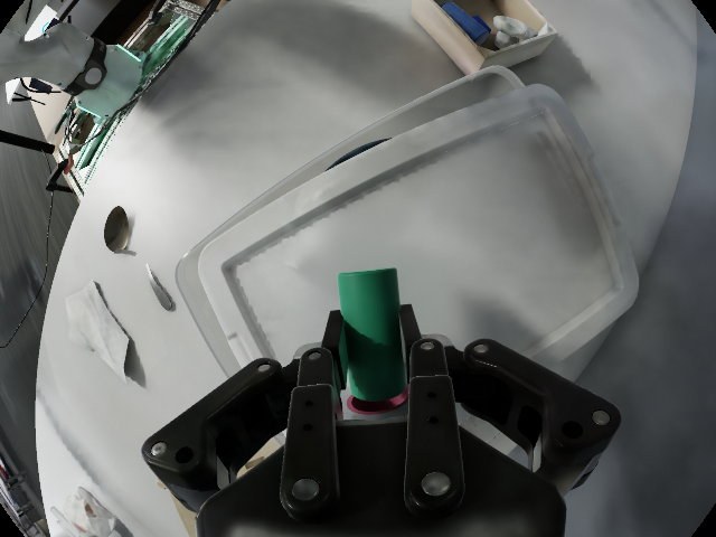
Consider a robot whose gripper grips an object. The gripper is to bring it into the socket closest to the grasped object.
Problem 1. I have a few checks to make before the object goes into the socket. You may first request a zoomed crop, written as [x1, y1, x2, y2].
[280, 200, 510, 430]
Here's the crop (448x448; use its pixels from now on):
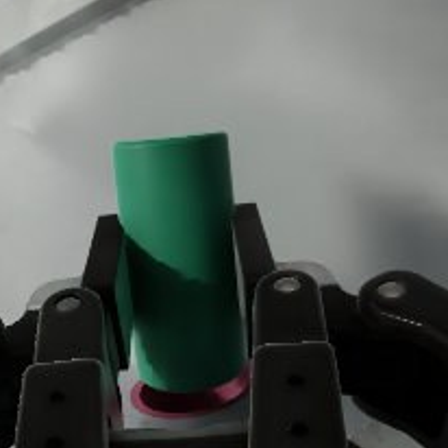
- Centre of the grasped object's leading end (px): x=191, y=369
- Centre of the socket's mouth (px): x=195, y=383
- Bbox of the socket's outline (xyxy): [139, 357, 251, 413]
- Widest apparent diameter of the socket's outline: 114 px
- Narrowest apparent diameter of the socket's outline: 51 px
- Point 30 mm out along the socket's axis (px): x=171, y=279
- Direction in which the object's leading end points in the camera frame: [0.10, 0.99, 0.03]
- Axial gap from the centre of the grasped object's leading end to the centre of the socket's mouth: 0.0043 m
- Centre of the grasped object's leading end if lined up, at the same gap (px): x=191, y=369
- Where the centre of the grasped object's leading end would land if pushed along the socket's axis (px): x=195, y=383
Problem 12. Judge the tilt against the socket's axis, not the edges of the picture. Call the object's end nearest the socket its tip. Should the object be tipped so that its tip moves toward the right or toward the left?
Its tip should move toward the right.
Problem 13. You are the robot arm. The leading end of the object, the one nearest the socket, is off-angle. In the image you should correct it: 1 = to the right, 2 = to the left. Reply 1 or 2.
1
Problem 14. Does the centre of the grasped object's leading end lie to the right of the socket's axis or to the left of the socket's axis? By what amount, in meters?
0.0000 m
